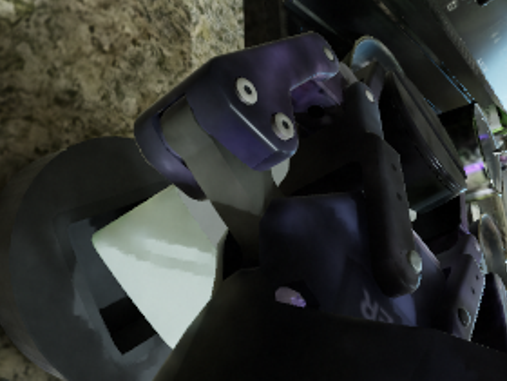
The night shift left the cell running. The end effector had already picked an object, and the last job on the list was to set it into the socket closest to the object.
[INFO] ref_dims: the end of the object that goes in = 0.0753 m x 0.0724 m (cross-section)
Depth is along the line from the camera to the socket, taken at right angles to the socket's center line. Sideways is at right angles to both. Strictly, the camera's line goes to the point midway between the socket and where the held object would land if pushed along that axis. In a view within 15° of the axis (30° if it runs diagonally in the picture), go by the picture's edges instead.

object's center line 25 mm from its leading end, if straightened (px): x=195, y=265
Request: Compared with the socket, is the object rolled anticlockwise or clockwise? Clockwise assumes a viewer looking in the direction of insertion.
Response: anticlockwise
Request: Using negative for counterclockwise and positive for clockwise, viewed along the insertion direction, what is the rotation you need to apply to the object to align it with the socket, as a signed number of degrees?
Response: +8°
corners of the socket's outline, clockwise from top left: x=64, y=225, x=162, y=192, x=205, y=301, x=120, y=356
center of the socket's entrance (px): x=141, y=270
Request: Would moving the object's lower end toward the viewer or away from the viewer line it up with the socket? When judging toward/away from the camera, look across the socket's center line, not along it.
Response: toward
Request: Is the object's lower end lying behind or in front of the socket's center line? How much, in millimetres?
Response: 2.8 mm behind
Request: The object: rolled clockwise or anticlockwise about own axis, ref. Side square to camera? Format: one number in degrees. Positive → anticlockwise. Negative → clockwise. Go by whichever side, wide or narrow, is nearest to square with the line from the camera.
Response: 12
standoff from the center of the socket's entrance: 21.4 mm
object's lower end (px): x=166, y=266
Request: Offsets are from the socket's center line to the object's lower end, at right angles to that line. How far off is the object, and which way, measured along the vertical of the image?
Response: 2.4 mm toward the top
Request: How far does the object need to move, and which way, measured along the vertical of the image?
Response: 2.4 mm toward the bottom
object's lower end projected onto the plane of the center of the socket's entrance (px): x=144, y=266
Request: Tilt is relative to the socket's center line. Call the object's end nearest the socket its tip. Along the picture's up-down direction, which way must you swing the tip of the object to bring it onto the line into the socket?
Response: Upward
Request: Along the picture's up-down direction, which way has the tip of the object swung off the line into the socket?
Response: Downward
